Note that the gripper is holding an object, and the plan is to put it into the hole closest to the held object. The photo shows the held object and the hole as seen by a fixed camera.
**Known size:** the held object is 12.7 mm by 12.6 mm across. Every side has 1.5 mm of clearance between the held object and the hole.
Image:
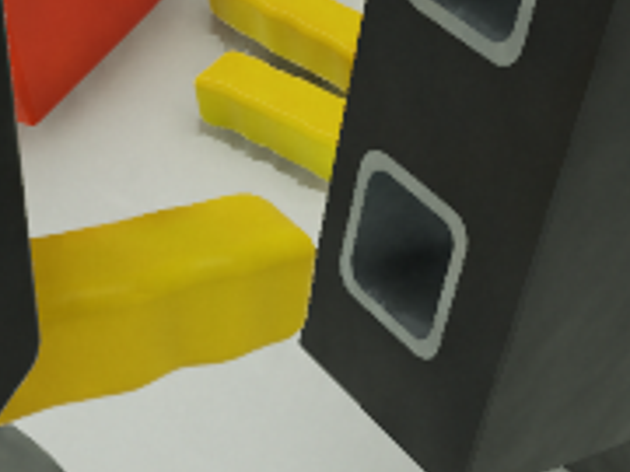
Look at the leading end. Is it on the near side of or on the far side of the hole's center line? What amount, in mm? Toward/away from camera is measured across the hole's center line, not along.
near side, 9 mm
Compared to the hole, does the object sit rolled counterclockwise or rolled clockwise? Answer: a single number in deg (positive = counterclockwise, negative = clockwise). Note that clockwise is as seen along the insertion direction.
3
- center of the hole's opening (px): (399, 255)
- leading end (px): (289, 261)
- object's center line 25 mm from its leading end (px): (64, 318)
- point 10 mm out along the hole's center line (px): (327, 273)
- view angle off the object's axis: 58°
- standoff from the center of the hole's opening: 20 mm
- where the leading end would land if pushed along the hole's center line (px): (443, 223)
